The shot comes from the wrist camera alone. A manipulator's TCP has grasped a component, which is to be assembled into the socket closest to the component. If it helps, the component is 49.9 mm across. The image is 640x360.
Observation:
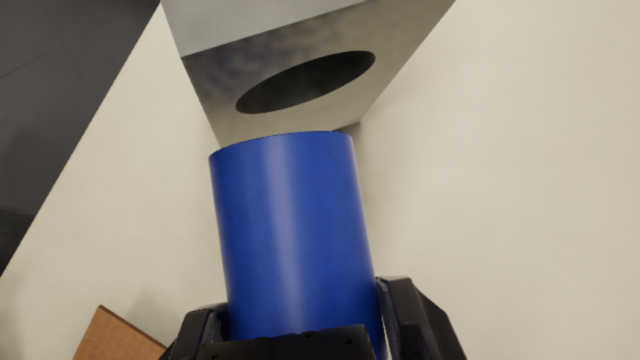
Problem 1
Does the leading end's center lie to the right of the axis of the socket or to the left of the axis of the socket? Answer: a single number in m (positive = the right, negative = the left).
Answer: -0.0162
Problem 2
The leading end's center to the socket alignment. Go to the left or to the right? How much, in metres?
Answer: 0.0162 m right
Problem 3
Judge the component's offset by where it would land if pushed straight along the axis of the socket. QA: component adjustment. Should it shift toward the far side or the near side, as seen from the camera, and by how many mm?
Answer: Far side, 4.5 mm
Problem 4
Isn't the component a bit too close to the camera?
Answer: Yes
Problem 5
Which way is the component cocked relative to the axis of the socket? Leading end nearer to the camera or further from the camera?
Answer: Further
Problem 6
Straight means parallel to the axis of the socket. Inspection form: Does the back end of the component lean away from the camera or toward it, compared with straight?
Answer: The back end leans 3° toward the camera.
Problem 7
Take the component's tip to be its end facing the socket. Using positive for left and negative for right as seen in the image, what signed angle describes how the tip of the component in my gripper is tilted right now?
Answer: -11°
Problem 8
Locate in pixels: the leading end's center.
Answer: (280, 149)
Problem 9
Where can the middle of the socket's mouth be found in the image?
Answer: (306, 84)
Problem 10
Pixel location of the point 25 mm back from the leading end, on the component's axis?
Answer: (291, 220)
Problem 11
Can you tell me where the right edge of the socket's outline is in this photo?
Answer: (375, 59)
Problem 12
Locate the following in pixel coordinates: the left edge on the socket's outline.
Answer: (236, 110)
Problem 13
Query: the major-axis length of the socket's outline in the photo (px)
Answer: 149
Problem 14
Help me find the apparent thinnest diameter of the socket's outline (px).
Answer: 38
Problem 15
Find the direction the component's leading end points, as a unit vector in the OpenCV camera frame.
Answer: [-0.16, -0.98, 0.12]
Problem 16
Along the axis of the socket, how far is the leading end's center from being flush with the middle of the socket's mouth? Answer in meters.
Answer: 0.0196 m
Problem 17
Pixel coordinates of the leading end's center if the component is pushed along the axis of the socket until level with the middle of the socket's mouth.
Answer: (261, 97)
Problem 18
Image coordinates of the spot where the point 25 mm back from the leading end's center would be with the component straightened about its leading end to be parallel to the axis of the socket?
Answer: (305, 217)
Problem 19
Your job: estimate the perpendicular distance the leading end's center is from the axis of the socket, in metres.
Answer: 0.0168
